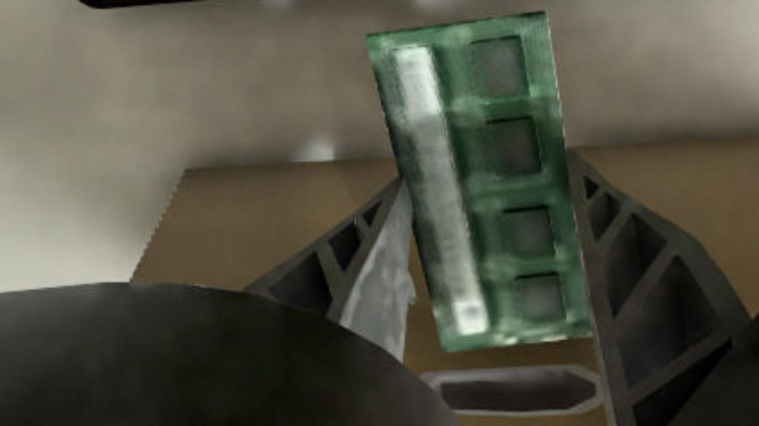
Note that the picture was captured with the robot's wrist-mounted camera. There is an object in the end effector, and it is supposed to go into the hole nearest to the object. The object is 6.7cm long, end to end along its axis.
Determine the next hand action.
Swing the object's rear end 4 degrees right and 4 degrees towards the camera, pivoting on its leading end. Shift the object 3.1 mm left. Then guide it straight in.
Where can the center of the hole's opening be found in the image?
[506, 391]
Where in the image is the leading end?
[518, 343]
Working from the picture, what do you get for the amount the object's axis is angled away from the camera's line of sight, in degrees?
46 degrees
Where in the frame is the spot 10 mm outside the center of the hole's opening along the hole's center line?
[502, 355]
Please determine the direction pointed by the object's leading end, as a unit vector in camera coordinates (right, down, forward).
[0.14, 0.89, 0.44]
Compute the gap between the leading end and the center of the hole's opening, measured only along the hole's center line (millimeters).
10.7 mm
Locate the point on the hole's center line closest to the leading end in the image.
[502, 353]
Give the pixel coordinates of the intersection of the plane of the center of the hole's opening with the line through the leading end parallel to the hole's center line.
[521, 381]
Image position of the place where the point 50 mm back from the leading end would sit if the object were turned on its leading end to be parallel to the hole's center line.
[496, 125]
